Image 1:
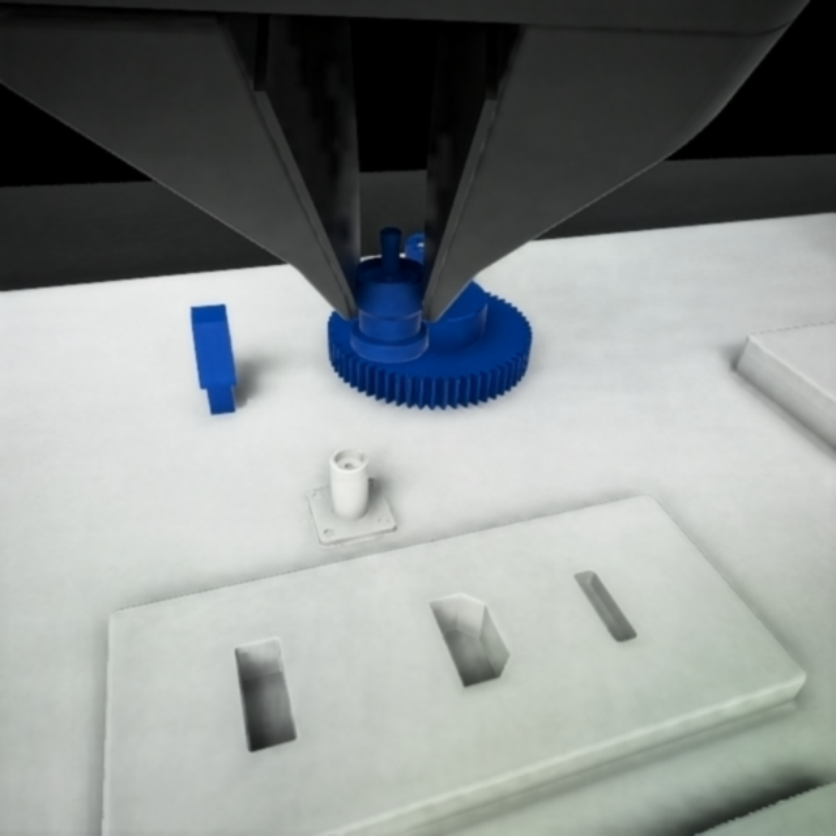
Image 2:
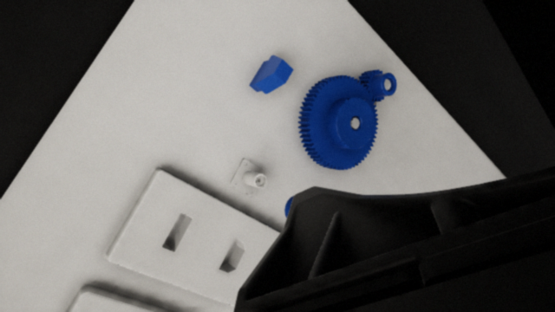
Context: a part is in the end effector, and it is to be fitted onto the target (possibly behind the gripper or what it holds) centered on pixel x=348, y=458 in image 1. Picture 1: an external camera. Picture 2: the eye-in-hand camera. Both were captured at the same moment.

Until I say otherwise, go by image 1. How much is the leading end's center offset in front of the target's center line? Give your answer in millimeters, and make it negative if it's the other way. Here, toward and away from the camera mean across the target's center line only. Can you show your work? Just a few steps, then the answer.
Image 1: leading end at (389,344), target at (348,458)
Image 2: leading end at (296,208), target at (260,180)
Let g be the gap along the axis, d the offset away from image 1's camera, and s the offset to the right in image 1
s ≈ 8.2 mm
In image 1 it looks 20.8 mm out along the axis: 0.77 g + 0.64 d - 0.02 s = 20.8
In image 2 it looks 8.9 mm across the axis (down is positive): -0.87 d + 0.49 s = 8.9
Solving: g = 31.9 mm, d = -5.6 mm
=> 5.6

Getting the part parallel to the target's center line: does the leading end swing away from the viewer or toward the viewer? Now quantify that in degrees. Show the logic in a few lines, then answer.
If it were straight, the part would be seen about 59° from end-on
It's seen about 61° from end-on
Its tail end leans 61 - 59 = 2° away from the viewer, so its leading end points toward the viewer
=> 2 degrees away
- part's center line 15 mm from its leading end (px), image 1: (390,267)
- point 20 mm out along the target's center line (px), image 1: (346,382)
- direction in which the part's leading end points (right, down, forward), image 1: [-0.03, 0.82, 0.57]
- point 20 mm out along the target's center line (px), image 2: (280,185)
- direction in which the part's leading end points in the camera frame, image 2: [-0.55, -0.04, 0.83]
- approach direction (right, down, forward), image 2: [-0.53, -0.07, 0.84]
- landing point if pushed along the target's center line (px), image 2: (263,197)
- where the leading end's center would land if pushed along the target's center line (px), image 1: (387,475)
